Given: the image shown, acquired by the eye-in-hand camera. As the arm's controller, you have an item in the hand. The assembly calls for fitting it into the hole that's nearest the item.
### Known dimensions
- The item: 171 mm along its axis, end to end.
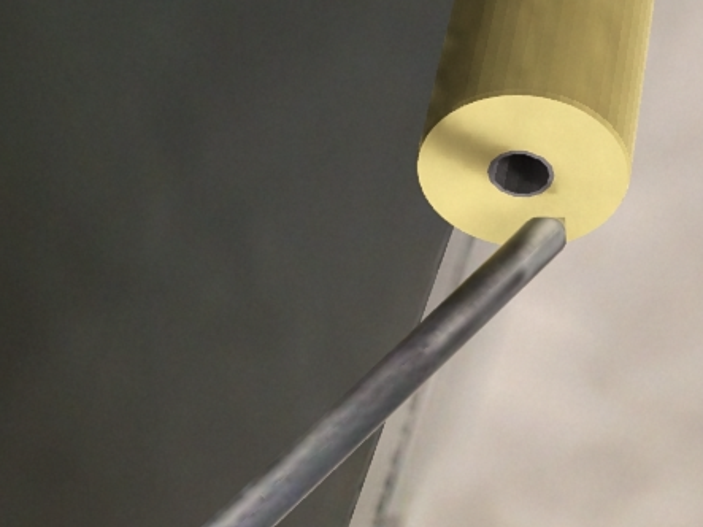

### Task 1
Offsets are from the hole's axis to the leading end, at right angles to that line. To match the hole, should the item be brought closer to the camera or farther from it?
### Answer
Closer
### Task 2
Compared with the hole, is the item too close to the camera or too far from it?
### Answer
Too far
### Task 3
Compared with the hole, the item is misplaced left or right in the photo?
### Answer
Right
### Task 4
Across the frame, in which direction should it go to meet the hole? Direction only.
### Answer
left
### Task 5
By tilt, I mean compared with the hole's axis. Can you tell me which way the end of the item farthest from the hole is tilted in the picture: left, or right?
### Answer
Left
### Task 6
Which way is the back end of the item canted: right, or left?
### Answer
It's canted left.
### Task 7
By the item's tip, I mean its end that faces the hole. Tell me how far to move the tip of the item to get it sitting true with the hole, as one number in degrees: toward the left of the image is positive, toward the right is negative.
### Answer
25.1°
